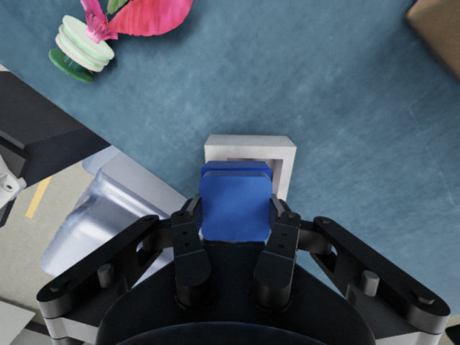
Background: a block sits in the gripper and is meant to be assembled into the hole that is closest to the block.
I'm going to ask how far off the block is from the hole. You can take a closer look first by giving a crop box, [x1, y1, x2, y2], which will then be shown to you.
[180, 110, 350, 280]
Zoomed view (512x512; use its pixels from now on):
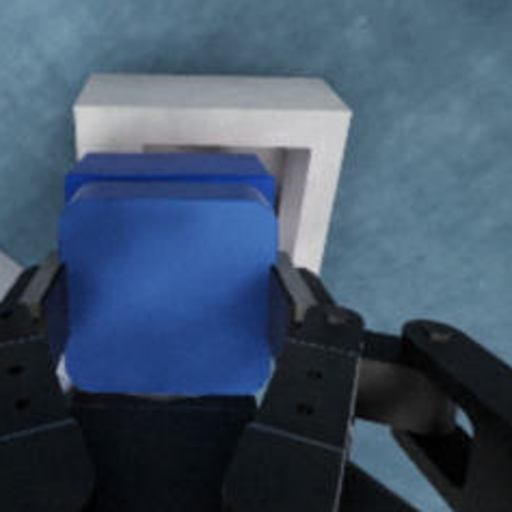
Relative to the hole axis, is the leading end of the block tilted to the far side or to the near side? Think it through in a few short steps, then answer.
If it were straight, the block would be seen about 33° from end-on
It's seen about 19° from end-on
Its rear end leans 33 - 19 = 14° to the near side, so its leading end points to the far side
So: far side
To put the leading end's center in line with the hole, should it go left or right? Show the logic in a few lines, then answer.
Leading end at (169, 234), hole at (218, 220)
Gap along the axis ≈ 11.6 mm
Pushed straight in, it lands at (169, 218)
Its miss has a component of 48.0 px left
Scale that way ≈ 2.46 px/mm
Offset = 48.0 / 2.46 = 19.5 mm
So: right
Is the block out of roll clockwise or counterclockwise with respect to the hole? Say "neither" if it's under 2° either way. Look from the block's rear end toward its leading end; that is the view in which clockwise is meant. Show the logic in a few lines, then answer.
Across its leading end, its midline runs from (87, 233) to (253, 235)
Matched to the hole, that would run from (87, 231) to (253, 237)
So it's rolled about 1° counterclockwise
So: neither
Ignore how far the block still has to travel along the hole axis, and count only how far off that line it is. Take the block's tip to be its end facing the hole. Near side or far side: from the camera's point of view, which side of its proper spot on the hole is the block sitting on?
Near side
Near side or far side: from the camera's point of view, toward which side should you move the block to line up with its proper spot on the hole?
Far side
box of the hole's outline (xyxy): [137, 143, 312, 286]
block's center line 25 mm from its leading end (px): (168, 258)
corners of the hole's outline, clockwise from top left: (137, 143), (312, 147), (288, 286), (137, 281)
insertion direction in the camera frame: [0.04, -0.47, 0.88]
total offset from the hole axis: 19.7 mm
